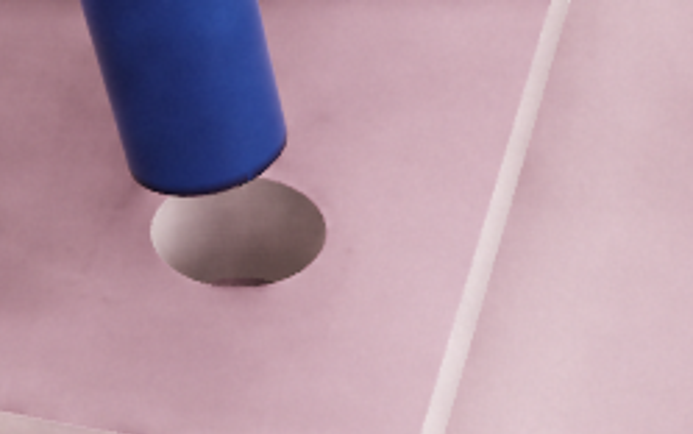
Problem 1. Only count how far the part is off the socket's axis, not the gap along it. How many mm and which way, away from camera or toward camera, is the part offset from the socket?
2.5 mm away from the camera.
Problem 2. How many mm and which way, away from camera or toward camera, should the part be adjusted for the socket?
2.5 mm toward the camera.
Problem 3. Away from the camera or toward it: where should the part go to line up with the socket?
Toward it
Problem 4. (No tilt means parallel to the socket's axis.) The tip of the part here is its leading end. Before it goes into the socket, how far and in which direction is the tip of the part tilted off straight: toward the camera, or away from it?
4° toward the camera
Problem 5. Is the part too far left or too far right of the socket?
left
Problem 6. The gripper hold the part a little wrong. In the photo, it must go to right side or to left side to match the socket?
Right side
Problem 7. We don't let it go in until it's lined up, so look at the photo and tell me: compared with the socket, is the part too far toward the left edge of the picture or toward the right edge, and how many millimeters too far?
Toward the left edge, 2.8 mm
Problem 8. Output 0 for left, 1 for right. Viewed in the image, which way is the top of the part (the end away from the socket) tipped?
0
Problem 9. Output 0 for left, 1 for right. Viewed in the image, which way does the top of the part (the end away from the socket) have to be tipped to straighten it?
1
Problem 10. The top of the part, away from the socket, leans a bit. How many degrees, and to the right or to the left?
11° to the left
